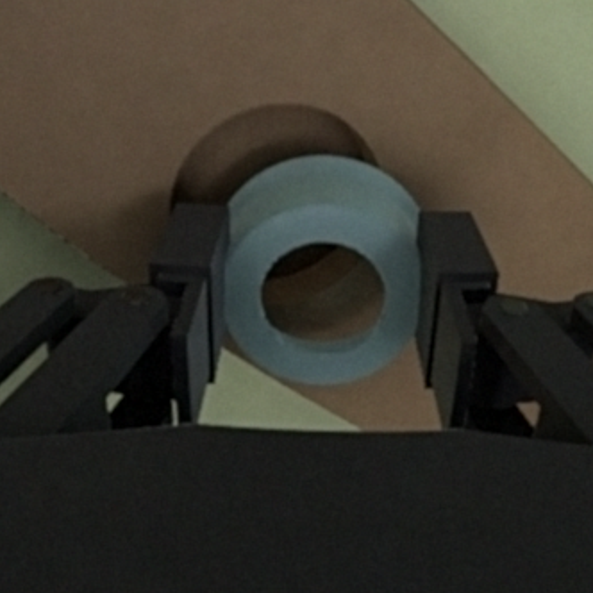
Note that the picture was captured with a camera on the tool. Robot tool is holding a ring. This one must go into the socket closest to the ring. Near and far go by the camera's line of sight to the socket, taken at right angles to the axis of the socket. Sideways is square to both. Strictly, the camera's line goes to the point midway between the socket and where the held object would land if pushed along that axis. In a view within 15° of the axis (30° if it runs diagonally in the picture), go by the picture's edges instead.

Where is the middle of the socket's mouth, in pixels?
(279, 209)
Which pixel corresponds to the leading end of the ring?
(322, 260)
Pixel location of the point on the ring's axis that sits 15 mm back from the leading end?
(322, 298)
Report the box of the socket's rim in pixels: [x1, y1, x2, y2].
[169, 103, 383, 304]
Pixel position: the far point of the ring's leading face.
(370, 344)
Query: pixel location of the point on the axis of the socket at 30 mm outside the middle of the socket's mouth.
(330, 293)
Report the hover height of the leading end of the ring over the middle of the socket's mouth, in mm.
6 mm
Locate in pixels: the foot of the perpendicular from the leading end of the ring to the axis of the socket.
(288, 223)
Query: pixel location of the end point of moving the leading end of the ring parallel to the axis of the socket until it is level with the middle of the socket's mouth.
(312, 244)
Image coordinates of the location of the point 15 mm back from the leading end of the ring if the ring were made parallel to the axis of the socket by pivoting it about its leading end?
(349, 303)
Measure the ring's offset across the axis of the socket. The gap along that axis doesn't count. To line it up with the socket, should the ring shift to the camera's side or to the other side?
the camera's side
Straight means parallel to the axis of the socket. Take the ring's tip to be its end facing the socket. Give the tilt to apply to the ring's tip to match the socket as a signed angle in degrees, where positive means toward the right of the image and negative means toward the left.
-11°
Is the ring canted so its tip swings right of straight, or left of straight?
Right
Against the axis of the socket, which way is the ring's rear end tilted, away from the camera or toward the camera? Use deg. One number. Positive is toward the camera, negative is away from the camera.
11
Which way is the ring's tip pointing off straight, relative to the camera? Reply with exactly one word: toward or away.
away
